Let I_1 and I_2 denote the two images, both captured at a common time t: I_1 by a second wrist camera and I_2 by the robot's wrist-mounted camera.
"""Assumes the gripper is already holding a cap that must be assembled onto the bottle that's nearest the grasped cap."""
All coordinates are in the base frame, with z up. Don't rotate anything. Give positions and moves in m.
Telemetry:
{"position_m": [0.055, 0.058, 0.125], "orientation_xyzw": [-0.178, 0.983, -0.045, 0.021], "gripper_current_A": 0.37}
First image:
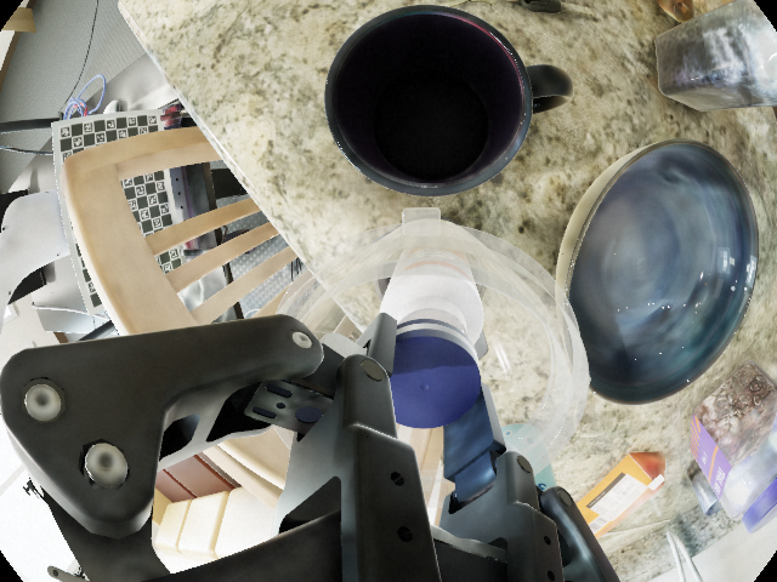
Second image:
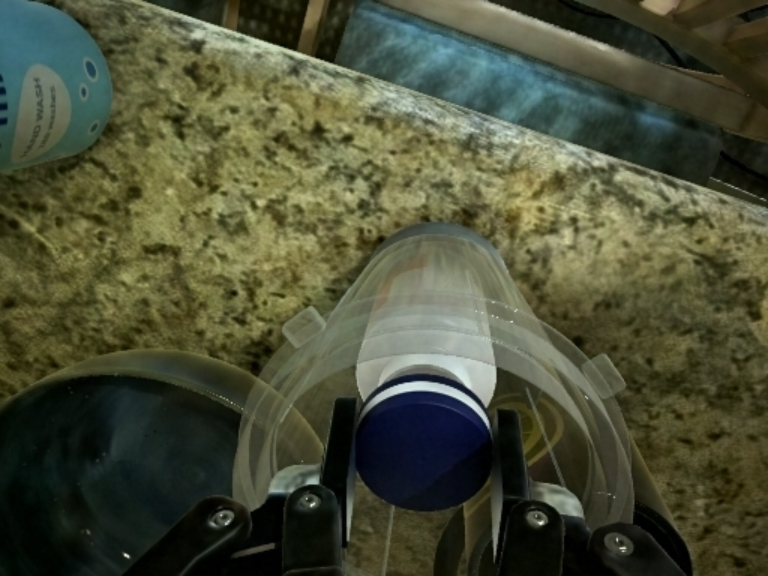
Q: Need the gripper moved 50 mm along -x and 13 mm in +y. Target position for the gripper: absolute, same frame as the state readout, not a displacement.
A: [0.005, 0.071, 0.125]

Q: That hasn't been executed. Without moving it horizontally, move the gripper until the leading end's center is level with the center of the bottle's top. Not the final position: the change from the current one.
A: [0.000, 0.000, -0.016]

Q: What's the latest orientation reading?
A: [-0.178, 0.983, -0.045, 0.021]
